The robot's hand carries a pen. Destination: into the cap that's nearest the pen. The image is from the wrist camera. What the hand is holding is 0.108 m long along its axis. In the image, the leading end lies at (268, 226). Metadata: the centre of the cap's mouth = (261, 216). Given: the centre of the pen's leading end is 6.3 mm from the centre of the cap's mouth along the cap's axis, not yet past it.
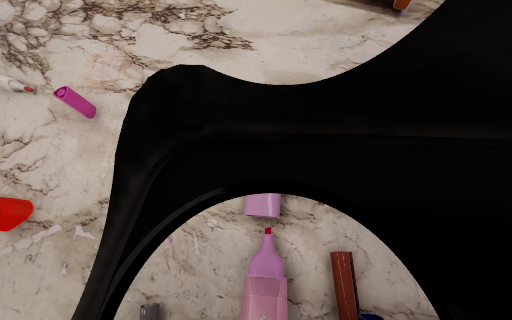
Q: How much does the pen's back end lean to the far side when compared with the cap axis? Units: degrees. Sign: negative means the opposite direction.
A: -17

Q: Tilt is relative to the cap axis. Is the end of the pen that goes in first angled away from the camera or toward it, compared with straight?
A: away

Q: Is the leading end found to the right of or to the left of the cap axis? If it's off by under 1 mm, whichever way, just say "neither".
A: right

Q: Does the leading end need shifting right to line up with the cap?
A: no

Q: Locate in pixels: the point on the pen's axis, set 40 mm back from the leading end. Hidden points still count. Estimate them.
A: (265, 295)

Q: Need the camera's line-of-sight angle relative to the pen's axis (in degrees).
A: 73 degrees

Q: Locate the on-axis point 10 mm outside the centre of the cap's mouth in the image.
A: (260, 231)

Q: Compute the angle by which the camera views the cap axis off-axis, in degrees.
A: 87 degrees

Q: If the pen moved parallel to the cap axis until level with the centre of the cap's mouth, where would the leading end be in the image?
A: (268, 217)
